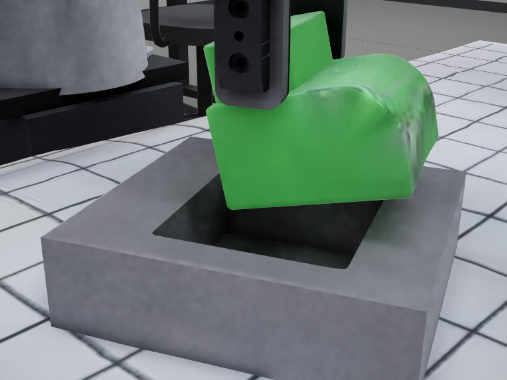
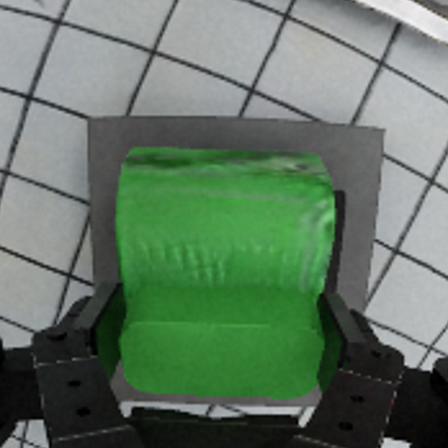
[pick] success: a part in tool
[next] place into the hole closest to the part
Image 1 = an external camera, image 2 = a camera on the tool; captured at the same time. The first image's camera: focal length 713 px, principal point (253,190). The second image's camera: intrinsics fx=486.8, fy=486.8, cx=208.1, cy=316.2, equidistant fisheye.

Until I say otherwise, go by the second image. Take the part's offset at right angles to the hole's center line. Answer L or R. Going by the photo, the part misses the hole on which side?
L
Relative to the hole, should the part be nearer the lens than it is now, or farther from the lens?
Farther
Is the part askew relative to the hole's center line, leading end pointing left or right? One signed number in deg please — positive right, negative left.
2
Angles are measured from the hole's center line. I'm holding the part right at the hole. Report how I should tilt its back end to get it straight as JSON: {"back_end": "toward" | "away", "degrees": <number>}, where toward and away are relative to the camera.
{"back_end": "toward", "degrees": 13}
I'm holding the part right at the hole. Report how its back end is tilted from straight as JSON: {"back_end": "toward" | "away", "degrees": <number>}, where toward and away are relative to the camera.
{"back_end": "away", "degrees": 13}
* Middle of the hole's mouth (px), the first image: (276,210)
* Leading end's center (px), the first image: (338,173)
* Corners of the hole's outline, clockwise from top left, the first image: (146,234), (226,166), (389,189), (346,270)
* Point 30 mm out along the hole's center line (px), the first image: (278,130)
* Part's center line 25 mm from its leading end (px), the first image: (326,105)
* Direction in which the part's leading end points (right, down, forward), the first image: [0.21, 0.93, 0.30]
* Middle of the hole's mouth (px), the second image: (255,268)
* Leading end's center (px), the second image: (221,230)
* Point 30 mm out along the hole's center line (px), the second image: (260,295)
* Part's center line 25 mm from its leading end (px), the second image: (220,264)
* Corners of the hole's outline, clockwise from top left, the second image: (170,182), (347,190), (329,346), (170,341)
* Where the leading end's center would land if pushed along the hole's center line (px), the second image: (221,223)
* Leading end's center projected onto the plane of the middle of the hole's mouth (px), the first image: (336,203)
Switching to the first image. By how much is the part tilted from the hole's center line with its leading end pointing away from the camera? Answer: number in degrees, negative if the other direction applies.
-4
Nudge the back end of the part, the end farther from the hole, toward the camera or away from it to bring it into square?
Toward the camera
